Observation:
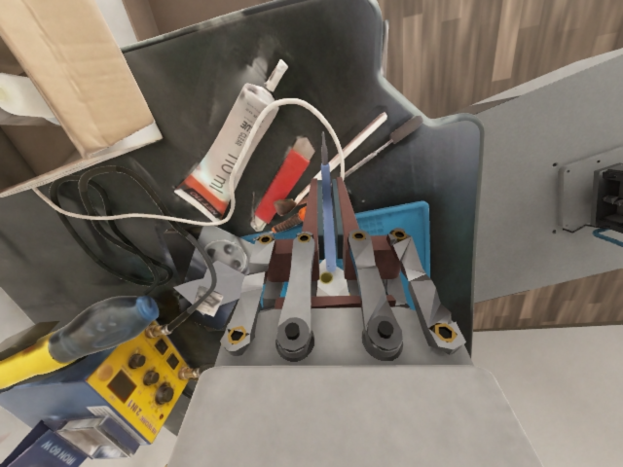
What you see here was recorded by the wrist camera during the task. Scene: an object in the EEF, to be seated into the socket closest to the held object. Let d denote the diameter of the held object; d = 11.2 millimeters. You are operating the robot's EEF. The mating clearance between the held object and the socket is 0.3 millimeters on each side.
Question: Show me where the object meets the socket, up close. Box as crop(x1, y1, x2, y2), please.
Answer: crop(280, 210, 380, 310)
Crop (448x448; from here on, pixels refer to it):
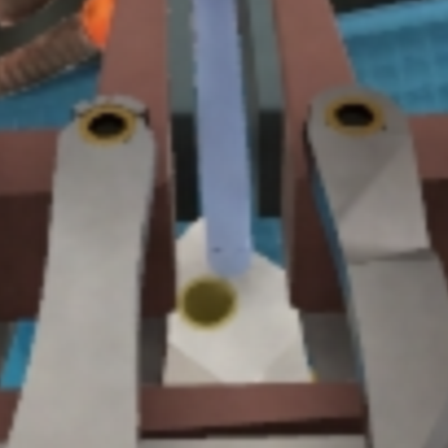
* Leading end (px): (229, 260)
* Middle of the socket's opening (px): (207, 302)
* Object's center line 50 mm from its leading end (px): (221, 124)
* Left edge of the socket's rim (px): (182, 305)
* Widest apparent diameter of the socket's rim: 50 px
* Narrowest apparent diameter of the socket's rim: 44 px
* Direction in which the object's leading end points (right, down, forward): [0.10, 0.67, 0.74]
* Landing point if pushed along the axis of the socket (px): (230, 270)

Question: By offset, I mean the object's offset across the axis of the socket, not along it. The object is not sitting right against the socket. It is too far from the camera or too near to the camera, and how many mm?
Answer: Too far from the camera, by 8.2 mm.

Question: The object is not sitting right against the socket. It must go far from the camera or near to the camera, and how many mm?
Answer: Near to the camera, by 8.2 mm.

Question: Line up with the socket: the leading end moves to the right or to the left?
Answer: Left
